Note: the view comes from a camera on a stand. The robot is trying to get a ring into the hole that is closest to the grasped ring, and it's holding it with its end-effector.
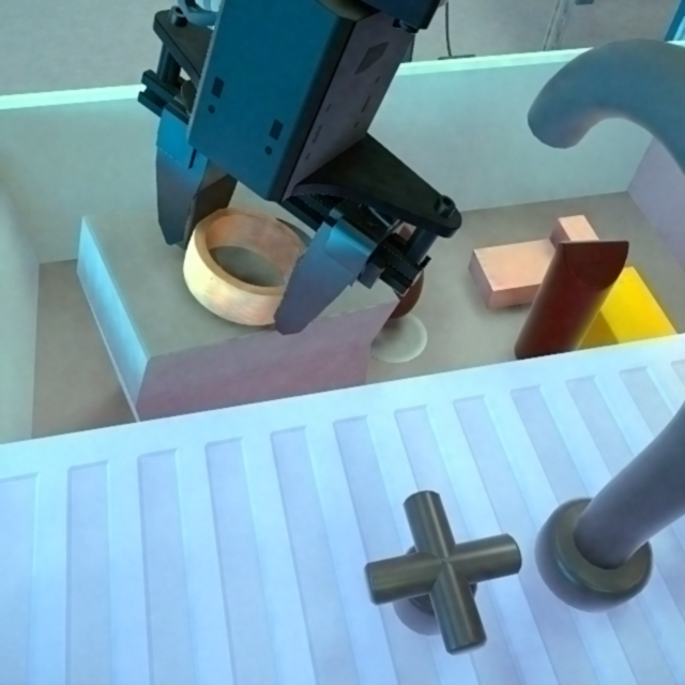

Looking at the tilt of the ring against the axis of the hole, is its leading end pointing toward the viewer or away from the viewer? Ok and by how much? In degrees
4 degrees toward

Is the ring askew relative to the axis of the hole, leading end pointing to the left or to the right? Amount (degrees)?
1 degree left

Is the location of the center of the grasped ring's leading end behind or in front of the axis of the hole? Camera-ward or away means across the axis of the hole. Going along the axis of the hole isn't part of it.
In front

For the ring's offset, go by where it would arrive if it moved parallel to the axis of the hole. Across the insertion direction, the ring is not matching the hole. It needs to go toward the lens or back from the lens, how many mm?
Back from the lens, 17.9 mm.

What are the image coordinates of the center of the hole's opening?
[272, 257]

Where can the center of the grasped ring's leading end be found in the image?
[241, 280]

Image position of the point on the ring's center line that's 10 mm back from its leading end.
[250, 259]

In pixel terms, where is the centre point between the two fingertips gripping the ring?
[243, 277]

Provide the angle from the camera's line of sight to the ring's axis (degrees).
47

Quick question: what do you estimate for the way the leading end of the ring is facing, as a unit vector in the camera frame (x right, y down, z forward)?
[-0.39, 0.61, 0.69]

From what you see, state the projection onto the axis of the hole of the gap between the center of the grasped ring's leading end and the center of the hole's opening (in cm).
0.16

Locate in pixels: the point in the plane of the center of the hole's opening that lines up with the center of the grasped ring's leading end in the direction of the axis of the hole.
[240, 283]
